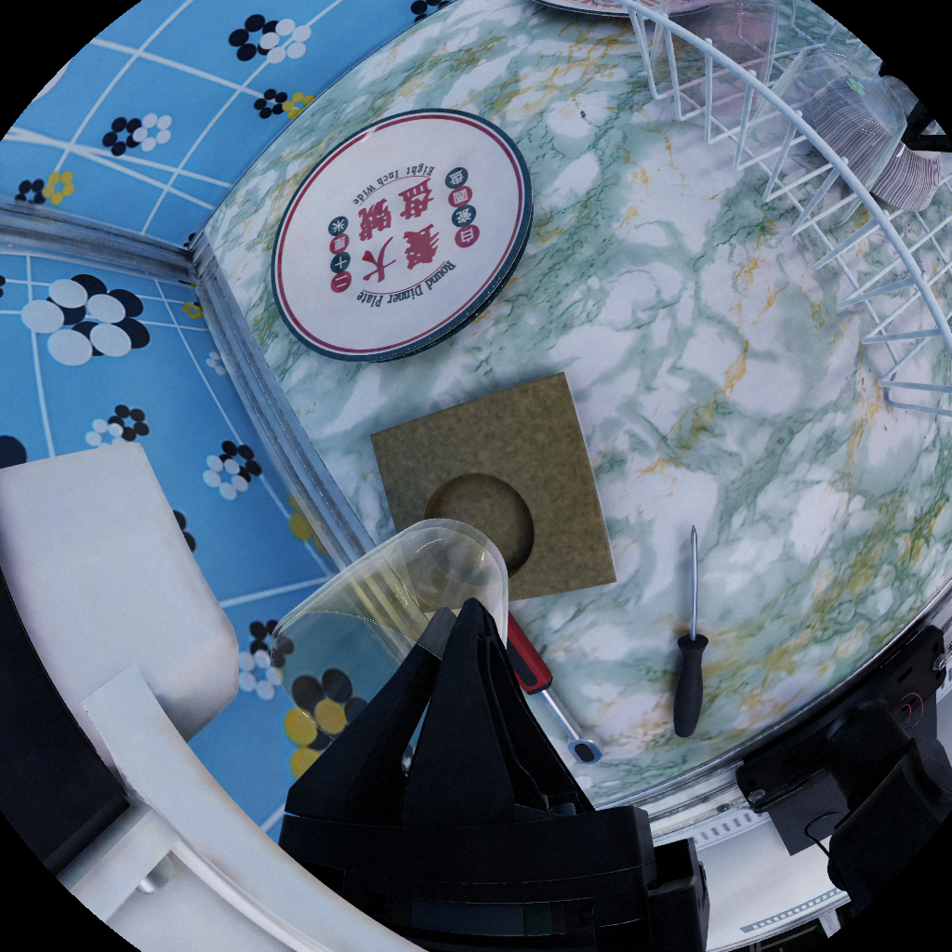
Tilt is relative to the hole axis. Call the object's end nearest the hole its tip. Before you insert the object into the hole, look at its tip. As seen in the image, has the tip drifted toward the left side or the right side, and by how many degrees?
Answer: The left side, 4.4 degrees

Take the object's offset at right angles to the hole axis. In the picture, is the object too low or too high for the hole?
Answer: It's too low in the picture.

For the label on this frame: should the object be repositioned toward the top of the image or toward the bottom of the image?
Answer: Top

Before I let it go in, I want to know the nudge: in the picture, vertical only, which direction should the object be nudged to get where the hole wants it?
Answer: Up

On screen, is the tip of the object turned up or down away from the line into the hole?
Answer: up

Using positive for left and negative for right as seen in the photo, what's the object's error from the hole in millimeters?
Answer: +4.7 mm

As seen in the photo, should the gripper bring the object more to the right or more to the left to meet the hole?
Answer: It should bring it more to the right.

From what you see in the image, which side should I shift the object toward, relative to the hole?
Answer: The right
